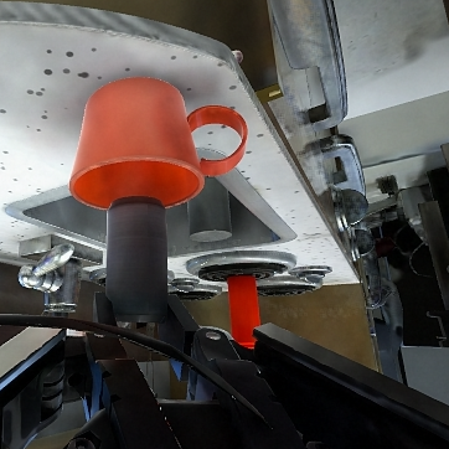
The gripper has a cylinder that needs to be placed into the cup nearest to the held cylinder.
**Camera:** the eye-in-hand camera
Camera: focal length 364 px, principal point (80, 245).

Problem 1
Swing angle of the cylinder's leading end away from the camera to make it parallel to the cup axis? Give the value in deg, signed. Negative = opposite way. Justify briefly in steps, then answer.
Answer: If it were straight, the cylinder would be seen about 69° from end-on
It's seen about 72° from end-on
Its rear end leans 72 - 69 = 3° farther from the camera, so its leading end points closer to the camera
Answer: 3

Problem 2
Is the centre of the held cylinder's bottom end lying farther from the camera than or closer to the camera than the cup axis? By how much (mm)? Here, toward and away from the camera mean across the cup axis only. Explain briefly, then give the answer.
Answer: Leading end at (136, 204), cup at (134, 190)
Gap along the axis ≈ 2.2 mm
Pushed straight in, it lands at (136, 199)
Its miss has a component of 9.6 px farther from the camera
Scale that way ≈ 0.85 px/mm
Offset = 9.6 / 0.85 = 11.3 mm
Answer: 11.3 mm farther
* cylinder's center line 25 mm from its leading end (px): (136, 256)
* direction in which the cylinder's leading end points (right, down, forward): [0.03, -0.98, 0.20]
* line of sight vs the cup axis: 67°
